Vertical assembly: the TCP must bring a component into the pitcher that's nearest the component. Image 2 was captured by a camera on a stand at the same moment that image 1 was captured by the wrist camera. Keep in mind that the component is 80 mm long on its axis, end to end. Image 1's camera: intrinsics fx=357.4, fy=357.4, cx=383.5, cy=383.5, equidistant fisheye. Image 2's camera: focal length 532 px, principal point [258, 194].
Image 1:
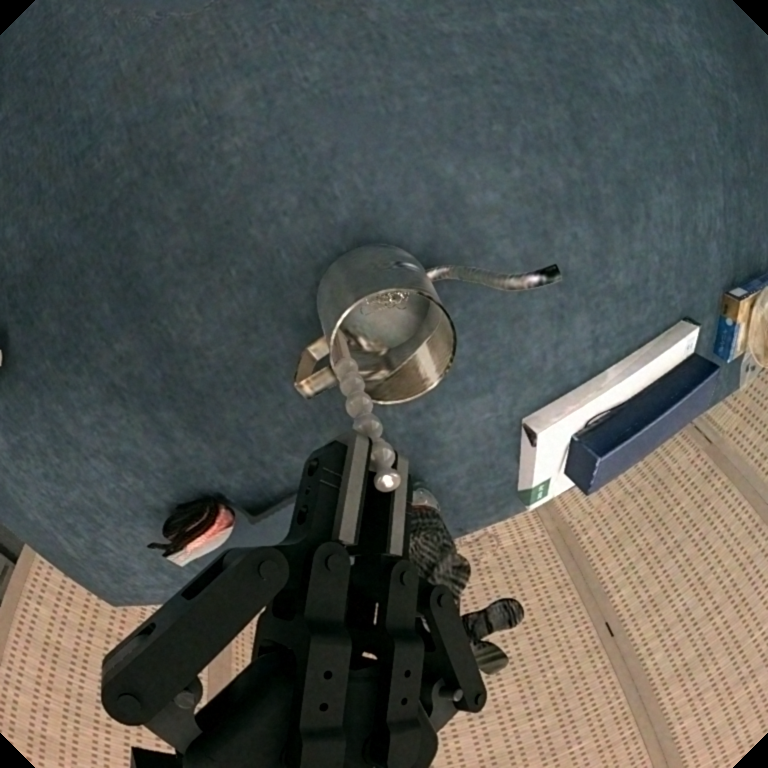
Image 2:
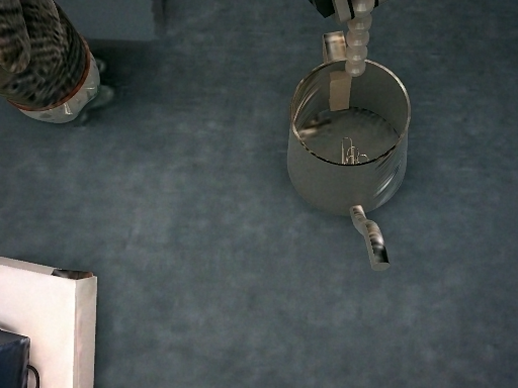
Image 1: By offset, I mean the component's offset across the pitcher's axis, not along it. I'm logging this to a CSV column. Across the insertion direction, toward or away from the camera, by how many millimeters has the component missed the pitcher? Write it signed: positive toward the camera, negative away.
-1.6
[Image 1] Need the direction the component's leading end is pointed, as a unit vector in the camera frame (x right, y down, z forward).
[-0.25, -0.49, 0.83]
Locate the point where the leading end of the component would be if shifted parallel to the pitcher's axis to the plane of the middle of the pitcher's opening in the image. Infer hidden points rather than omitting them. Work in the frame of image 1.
[345, 365]
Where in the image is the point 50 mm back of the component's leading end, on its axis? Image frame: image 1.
[368, 427]
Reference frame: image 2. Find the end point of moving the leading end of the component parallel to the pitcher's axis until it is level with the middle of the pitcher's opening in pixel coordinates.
[355, 68]
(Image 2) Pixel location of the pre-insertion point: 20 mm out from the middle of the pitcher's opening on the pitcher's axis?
[350, 92]
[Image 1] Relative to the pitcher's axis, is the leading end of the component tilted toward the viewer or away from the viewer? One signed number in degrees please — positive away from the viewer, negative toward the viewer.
1.1
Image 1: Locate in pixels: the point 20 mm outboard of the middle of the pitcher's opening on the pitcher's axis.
[402, 371]
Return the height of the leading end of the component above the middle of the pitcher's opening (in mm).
1.0 mm
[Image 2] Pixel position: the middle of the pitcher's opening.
[349, 110]
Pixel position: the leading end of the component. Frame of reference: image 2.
[355, 67]
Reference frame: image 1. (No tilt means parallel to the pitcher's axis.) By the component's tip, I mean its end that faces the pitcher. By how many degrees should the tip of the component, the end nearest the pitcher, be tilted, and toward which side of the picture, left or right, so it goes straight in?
6.3° to the right
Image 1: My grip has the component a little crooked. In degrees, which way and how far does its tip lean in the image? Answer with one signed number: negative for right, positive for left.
6.3°
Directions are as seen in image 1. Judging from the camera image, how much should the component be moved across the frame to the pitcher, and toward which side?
24.9 mm toward the right
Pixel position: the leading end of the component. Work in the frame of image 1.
[346, 366]
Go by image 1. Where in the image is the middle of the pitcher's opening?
[394, 350]
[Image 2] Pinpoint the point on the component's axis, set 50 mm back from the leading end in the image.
[359, 22]
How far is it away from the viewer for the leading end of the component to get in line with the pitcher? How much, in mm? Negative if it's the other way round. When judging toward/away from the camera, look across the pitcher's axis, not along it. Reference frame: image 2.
-24.9
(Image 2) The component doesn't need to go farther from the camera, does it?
No, it doesn't.
